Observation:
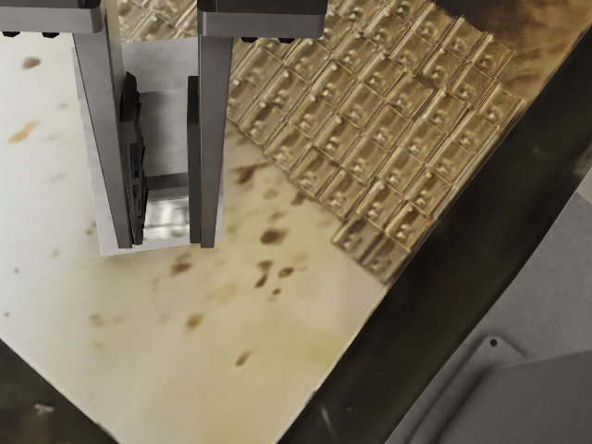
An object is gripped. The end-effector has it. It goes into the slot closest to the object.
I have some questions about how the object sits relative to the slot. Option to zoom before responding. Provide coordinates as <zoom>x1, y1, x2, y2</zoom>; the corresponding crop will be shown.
<zoom>120, 140, 230, 250</zoom>
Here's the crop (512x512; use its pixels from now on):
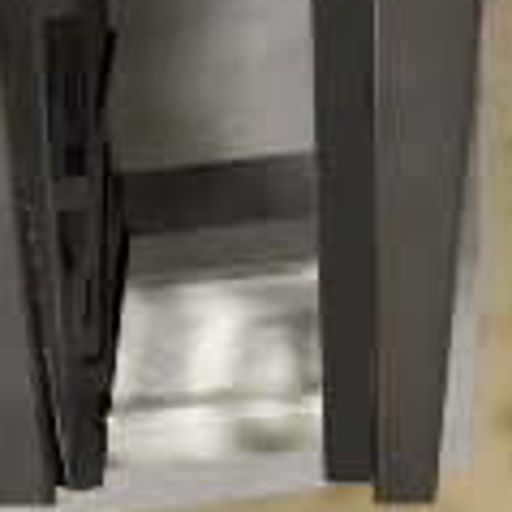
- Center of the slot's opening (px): (202, 197)
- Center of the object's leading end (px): (222, 287)
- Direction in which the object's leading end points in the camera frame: [-0.07, -0.75, 0.66]
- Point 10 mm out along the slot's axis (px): (225, 310)
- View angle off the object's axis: 47°
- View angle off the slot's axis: 47°
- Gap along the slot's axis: 0.0080 m
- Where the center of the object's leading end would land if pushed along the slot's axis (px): (204, 197)
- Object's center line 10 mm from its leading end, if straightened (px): (245, 405)
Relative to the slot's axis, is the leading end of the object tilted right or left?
Right
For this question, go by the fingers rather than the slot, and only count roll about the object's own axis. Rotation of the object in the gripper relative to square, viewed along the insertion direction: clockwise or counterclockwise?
Counterclockwise
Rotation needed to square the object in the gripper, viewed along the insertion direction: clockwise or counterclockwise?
Clockwise
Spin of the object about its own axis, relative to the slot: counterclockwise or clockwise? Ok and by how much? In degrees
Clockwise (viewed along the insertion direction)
9° counterclockwise
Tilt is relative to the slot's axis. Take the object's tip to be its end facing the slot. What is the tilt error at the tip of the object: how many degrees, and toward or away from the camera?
2° away from the camera
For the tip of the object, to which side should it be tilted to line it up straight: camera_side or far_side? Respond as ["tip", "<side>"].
["tip", "camera_side"]
